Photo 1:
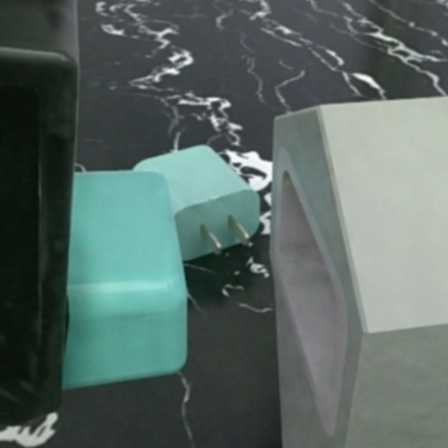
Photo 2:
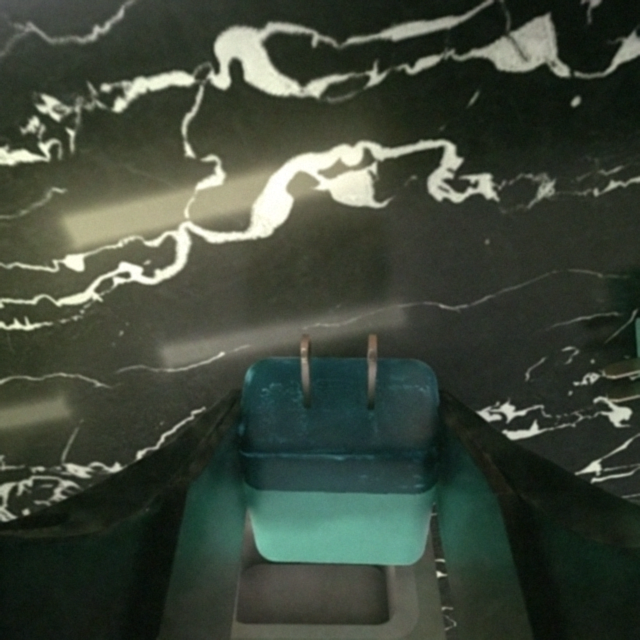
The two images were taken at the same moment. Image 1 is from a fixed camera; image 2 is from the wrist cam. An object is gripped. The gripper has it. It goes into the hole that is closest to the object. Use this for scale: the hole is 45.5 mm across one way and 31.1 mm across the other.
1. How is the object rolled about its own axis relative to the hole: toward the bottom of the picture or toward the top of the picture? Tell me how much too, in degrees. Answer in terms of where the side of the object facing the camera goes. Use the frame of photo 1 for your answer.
down, 2.4°
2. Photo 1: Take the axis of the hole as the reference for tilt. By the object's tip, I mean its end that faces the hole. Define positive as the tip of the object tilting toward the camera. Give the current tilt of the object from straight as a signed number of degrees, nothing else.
-3.0
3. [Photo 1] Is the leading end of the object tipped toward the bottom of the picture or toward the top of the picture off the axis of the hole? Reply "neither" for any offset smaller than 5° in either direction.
neither
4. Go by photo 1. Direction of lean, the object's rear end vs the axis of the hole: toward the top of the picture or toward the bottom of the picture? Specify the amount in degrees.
up, 0.9°
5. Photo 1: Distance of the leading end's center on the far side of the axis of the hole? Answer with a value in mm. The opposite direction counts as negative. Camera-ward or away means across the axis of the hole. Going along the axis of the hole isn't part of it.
+4.4
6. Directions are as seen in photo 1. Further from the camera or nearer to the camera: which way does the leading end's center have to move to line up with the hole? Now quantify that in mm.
nearer, 4.4 mm
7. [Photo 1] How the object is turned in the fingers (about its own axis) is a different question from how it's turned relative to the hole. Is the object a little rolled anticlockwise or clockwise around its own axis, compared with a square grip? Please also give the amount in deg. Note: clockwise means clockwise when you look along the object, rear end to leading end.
clockwise, 1.7°
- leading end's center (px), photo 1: (176, 265)
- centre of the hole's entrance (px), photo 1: (303, 281)
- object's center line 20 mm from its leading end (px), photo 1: (76, 274)
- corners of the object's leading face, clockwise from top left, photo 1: (166, 163), (188, 288), (188, 378), (168, 249)
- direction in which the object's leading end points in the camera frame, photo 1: [0.97, -0.08, 0.21]
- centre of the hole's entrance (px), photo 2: (312, 568)
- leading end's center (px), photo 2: (340, 520)
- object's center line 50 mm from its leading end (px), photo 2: (339, 382)
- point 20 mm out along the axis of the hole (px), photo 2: (312, 526)
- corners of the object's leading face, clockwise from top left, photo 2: (268, 477), (415, 480), (422, 568), (257, 563)
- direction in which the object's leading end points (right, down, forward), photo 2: [0.03, 0.75, 0.66]
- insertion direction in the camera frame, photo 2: [0.00, 0.78, 0.62]
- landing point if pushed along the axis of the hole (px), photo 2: (338, 574)
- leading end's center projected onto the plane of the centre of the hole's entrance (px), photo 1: (295, 253)
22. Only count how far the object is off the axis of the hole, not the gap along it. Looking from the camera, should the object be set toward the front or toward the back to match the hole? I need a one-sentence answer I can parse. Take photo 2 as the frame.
It should be set toward the back.
